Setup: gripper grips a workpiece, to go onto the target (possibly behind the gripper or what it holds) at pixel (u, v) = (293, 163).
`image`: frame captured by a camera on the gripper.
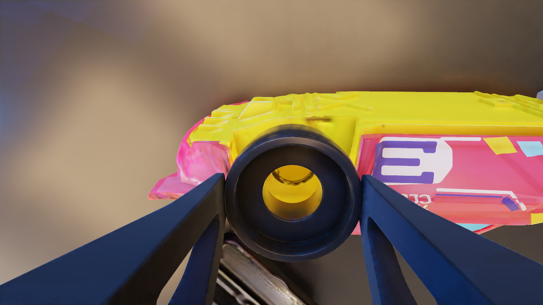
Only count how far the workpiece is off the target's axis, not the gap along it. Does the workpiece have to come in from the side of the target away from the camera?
Yes

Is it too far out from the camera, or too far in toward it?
Too far out from the camera, 4.7 mm.

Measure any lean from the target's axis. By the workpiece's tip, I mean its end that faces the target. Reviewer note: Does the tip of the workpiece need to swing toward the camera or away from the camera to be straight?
The tip needs to swing 2° toward the camera.
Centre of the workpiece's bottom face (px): [292, 177]
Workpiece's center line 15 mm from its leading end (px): [292, 193]
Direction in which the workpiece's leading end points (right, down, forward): [0.05, -0.29, 0.95]
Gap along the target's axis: 3.5 mm
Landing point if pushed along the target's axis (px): [292, 174]
